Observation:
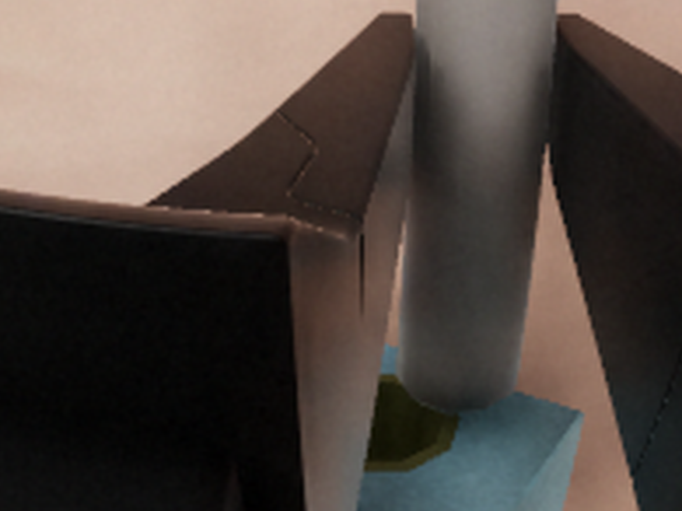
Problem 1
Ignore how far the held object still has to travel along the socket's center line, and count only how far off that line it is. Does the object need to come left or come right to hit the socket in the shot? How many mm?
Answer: Left, 10.3 mm
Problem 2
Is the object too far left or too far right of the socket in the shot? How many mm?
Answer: Right, 10.3 mm
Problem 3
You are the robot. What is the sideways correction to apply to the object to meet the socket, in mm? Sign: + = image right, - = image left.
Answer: -10.3 mm
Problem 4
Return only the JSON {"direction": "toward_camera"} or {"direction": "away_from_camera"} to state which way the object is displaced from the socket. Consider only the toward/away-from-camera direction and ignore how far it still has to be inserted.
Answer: {"direction": "away_from_camera"}
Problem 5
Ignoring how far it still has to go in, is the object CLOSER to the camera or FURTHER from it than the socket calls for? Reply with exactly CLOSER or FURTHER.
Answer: FURTHER
